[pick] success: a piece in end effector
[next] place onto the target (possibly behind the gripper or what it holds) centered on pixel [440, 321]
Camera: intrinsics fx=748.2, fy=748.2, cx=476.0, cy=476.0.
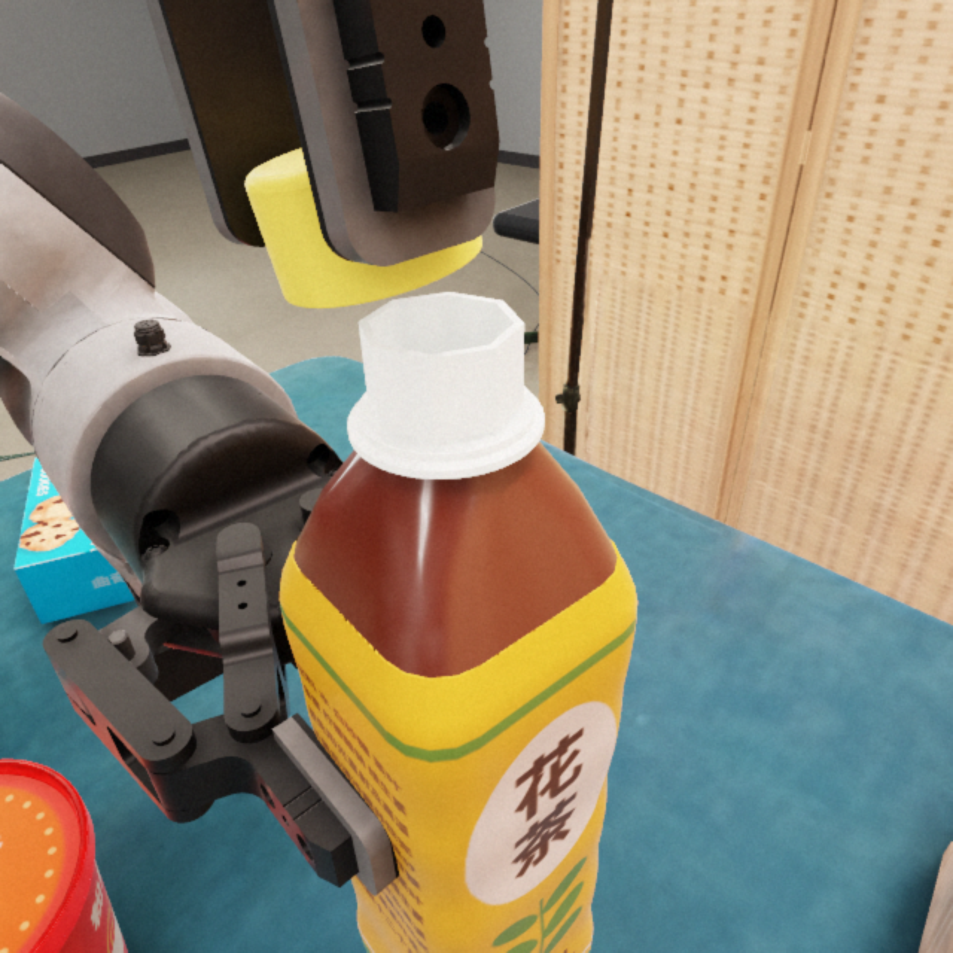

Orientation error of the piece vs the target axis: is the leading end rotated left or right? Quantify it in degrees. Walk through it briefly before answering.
Leading end at [383, 267]
10 mm back along its center line: [363, 200]
If it were straight, that would be at [376, 198]
The difference has a component of 13.3 px left
At about 6.97 px/mm, that's 13.3 / 6.97 = 1.9 mm
Its top leans asin(1.9 / 10) = 11° that way, so its leading end points right
Answer: right, 11 degrees
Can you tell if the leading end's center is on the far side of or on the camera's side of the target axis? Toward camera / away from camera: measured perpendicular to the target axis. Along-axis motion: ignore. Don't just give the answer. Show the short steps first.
Leading end at [383, 267], target at [440, 321]
Gap along the axis ≈ 7.9 mm
Pushed straight on, it lands at [388, 316]
Its miss has a component of 9.1 px away from the camera
Scale that way ≈ 2.49 px/mm
Offset = 9.1 / 2.49 = 3.7 mm
Answer: far side
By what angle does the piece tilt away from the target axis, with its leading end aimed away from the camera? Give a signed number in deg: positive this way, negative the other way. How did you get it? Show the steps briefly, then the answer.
If it were straight, the piece would be seen about 72° from end-on
It's seen about 75° from end-on
Its top leans 75 - 72 = 3° away from the camera, so its leading end points towards the camera
Answer: -3
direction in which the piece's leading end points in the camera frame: [0.22, 0.82, 0.53]
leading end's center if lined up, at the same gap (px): [438, 271]
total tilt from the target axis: 11 degrees
